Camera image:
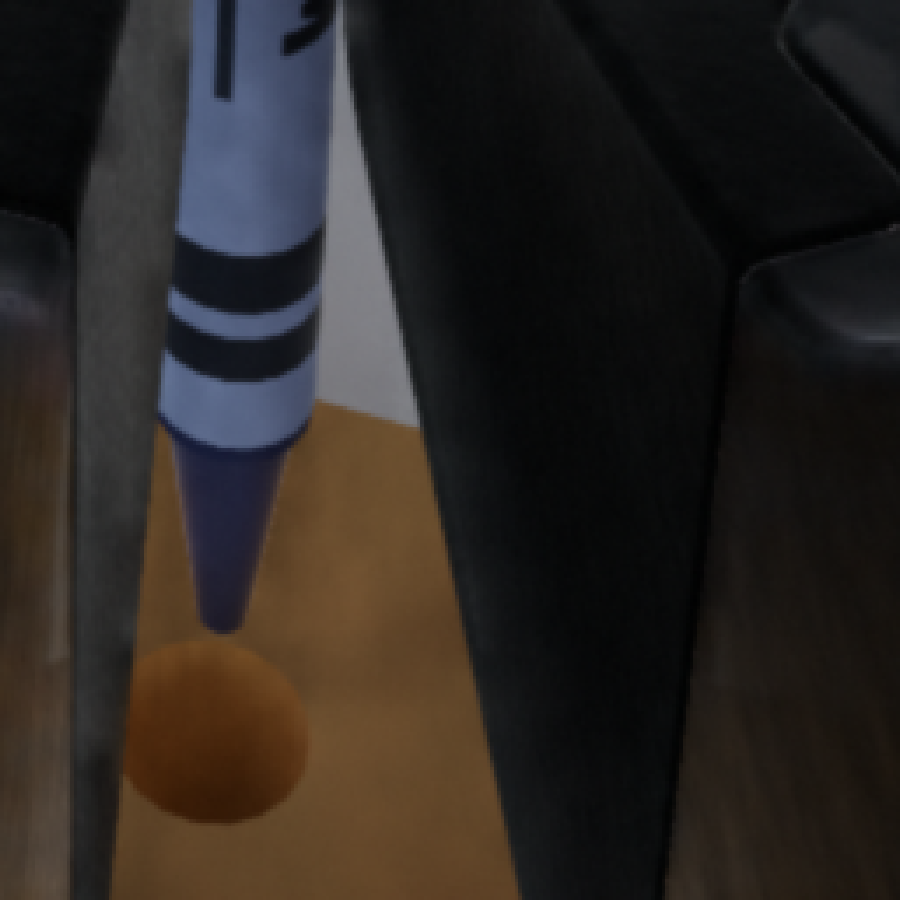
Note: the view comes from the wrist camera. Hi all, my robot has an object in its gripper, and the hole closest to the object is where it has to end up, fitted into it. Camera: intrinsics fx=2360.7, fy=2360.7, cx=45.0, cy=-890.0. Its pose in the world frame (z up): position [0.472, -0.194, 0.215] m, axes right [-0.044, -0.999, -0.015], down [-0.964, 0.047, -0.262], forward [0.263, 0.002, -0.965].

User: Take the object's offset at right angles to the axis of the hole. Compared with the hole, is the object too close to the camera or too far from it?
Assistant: Too far
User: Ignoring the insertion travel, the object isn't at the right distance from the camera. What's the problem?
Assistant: It's too far from the camera.
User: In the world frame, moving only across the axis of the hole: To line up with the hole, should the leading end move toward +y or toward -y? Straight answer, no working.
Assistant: +y
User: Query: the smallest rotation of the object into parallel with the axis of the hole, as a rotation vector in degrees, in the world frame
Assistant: [0, 0, 0]
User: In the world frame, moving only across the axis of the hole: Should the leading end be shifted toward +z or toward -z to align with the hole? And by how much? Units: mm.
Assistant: 2.1 mm +z
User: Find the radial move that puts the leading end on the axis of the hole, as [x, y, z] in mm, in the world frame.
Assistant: [-1.1, 0.7, 2.1]
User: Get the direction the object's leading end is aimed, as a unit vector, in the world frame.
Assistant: [-0.87, 0.06, -0.49]
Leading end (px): [221, 620]
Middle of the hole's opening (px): [209, 728]
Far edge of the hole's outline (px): [213, 640]
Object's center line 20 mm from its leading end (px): [236, 289]
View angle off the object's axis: 43°
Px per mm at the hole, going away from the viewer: 18.0
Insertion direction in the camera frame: [-0.02, 0.97, 0.25]
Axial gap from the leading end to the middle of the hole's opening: 4.3 mm
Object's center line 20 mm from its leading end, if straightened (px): [237, 290]
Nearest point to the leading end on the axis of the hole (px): [212, 661]
